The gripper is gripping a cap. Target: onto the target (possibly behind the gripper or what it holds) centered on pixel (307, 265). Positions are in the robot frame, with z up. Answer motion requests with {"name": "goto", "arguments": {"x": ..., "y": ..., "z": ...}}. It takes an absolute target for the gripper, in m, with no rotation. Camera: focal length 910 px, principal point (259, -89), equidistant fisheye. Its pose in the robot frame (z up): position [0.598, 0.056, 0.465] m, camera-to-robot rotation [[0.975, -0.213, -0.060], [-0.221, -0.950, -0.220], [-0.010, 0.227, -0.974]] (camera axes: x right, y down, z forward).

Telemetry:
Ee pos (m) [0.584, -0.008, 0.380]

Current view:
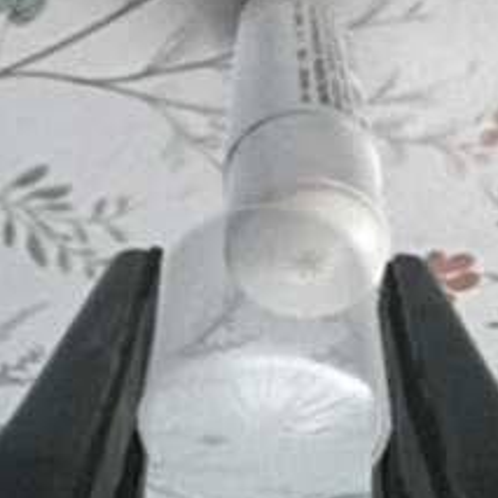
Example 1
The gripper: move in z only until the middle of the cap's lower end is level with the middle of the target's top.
{"name": "goto", "arguments": {"x": 0.584, "y": -0.008, "z": 0.367}}
